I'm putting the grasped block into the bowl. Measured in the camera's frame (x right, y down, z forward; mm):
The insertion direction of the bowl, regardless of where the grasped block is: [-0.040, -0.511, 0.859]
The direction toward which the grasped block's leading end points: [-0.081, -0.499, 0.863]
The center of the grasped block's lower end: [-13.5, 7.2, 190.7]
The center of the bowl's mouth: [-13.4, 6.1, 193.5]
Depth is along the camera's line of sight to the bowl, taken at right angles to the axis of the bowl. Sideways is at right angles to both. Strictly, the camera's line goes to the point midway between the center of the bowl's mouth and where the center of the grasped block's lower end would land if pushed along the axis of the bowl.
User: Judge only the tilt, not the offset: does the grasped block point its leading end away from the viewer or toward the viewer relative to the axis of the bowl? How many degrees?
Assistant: away, 1°

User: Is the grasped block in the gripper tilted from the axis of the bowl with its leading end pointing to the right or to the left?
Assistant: left

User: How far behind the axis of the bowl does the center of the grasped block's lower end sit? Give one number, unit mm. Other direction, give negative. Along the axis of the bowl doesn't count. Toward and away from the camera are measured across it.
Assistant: 0
